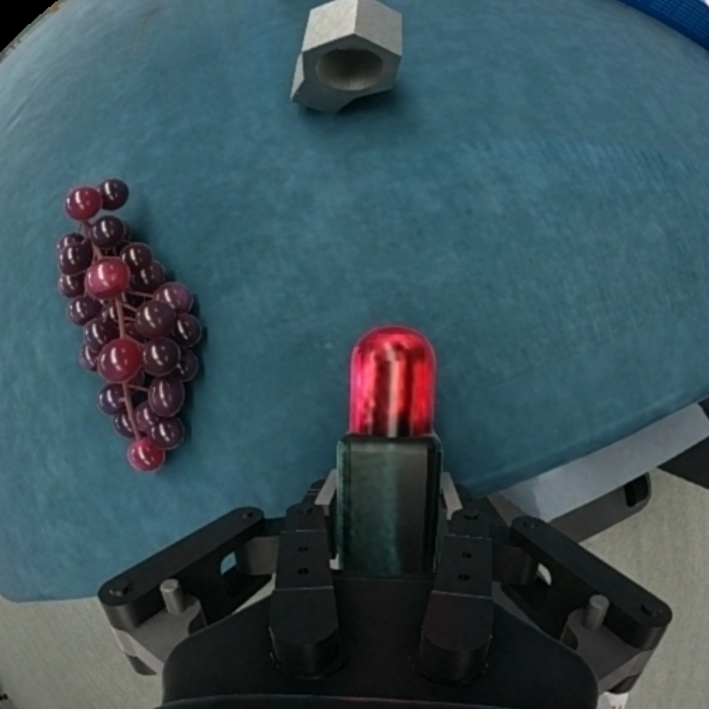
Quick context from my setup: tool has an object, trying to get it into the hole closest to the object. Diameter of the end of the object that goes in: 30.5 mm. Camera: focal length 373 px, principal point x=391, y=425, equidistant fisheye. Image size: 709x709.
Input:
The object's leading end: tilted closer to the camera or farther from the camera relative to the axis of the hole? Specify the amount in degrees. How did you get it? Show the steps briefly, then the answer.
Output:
Leading end at x=394, y=327
50 mm back along its center line: x=390, y=461
If it were straight, that would be at x=393, y=461
The difference has a component of 0.5 px closer to the camera
At about 0.65 px/mm, that's 0.5 / 0.65 = 0.8 mm
Its back end leans asin(0.8 / 50) = 1° that way, so its leading end points farther from the camera
Answer: 1° farther
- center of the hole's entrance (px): x=350, y=69
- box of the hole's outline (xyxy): [315, 47, 384, 90]
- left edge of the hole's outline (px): x=315, y=70
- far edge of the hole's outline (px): x=350, y=90
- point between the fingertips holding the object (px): x=389, y=497
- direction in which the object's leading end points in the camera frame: [0.03, -0.99, -0.13]
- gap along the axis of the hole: 125.4 mm
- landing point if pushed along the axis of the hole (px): x=397, y=72
